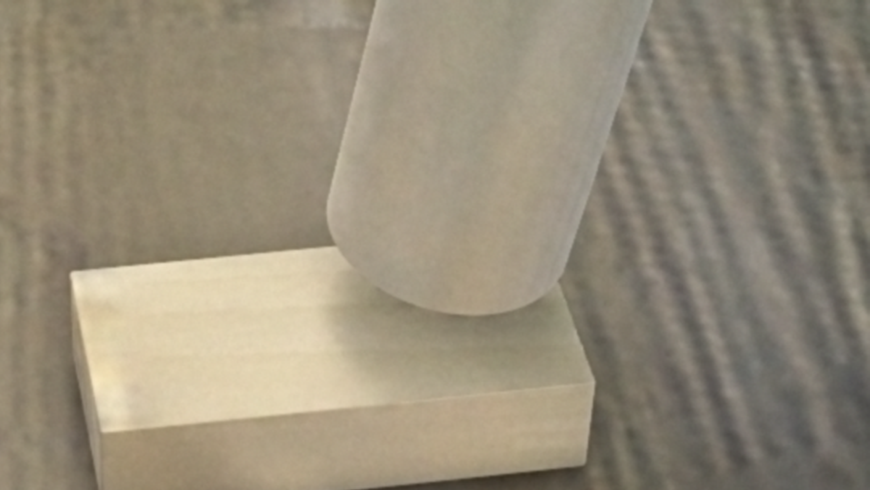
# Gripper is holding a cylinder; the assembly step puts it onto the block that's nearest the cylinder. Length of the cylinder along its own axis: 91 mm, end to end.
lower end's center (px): (447, 228)
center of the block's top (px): (328, 324)
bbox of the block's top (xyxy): [68, 224, 598, 434]
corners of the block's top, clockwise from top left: (68, 269), (539, 224), (598, 382), (98, 434)
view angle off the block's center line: 48 deg
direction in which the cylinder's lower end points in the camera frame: [-0.16, 0.70, 0.70]
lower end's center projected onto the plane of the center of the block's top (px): (442, 299)
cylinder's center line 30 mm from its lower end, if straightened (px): (462, 26)
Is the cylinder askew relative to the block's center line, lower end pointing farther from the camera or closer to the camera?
farther
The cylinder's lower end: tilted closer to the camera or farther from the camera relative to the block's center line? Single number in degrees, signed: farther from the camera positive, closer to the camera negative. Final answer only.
2
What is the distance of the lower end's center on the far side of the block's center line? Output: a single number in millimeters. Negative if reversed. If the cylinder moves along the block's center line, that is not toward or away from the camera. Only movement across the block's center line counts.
6.0
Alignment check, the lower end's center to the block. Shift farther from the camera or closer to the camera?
closer
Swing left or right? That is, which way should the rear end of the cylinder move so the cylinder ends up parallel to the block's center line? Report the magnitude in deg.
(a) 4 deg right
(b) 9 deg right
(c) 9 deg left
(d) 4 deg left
c
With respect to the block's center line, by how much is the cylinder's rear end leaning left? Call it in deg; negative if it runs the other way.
-9
